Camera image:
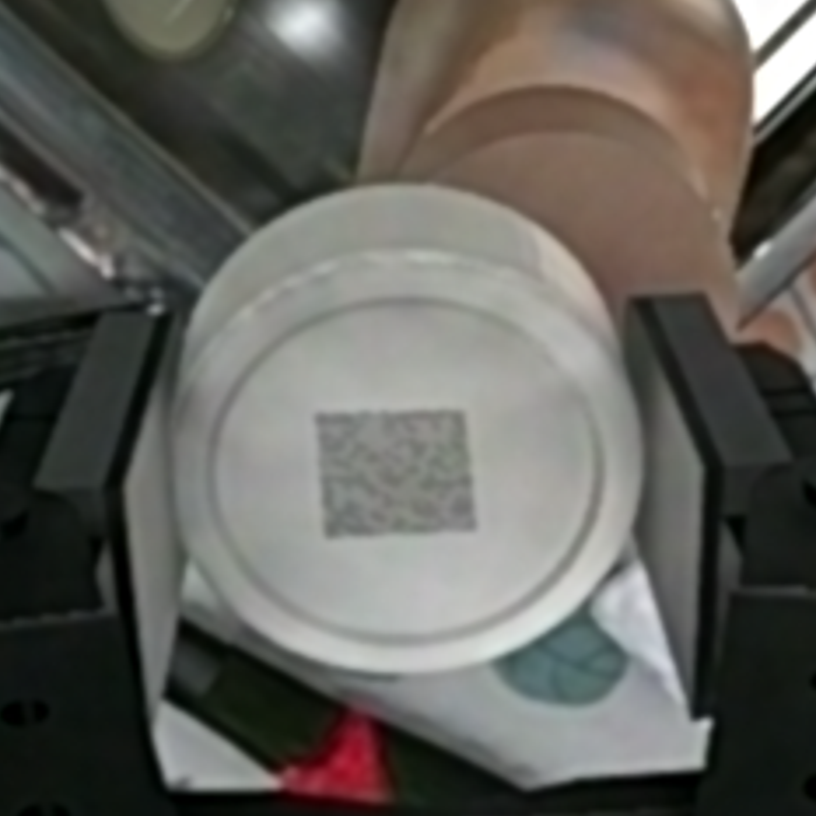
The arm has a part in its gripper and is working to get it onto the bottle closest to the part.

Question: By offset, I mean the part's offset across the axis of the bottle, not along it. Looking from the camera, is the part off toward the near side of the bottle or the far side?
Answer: Far side
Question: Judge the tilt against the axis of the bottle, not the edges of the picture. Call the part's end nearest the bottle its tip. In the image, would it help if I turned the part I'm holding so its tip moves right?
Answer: Yes
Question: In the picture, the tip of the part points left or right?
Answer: left
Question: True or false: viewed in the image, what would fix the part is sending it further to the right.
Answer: True
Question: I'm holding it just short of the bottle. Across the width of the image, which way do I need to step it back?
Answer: To the right.
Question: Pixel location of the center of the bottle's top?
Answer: [556, 309]
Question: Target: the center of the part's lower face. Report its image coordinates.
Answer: [400, 392]
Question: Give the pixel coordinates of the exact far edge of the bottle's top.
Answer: [556, 474]
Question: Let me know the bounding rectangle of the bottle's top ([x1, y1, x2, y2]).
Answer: [373, 133, 739, 472]
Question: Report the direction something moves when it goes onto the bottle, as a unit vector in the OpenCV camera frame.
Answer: [0.03, -0.21, 0.98]
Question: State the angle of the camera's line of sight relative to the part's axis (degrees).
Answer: 25
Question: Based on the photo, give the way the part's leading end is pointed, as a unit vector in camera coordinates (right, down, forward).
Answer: [-0.03, -0.21, 0.98]
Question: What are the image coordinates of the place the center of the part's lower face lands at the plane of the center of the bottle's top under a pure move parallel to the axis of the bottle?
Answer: [405, 339]
